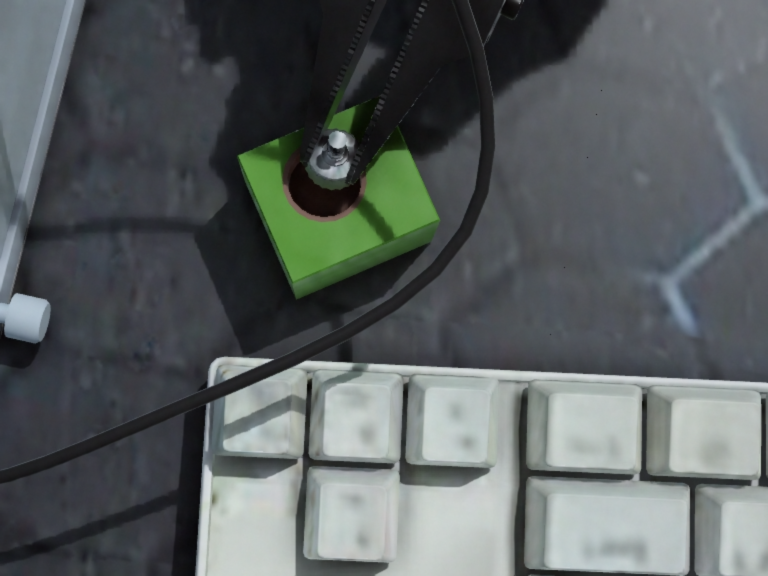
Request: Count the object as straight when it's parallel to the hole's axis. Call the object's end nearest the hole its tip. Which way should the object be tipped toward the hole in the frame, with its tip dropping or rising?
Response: rising
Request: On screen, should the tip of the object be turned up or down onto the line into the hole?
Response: up
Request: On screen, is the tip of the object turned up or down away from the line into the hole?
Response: down
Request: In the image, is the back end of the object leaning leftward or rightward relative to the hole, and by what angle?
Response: Rightward, 4°
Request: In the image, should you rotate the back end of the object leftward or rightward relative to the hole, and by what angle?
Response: Leftward, 4°
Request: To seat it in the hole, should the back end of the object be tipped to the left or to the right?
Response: left
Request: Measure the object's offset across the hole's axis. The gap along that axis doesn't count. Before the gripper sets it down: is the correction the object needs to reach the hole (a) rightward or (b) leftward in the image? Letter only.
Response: b
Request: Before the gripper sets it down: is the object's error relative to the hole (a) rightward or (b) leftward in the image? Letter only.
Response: a
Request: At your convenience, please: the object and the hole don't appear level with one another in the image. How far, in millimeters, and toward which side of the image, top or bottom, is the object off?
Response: Toward the top, 2.5 mm
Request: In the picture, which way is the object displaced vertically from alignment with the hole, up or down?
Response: Up
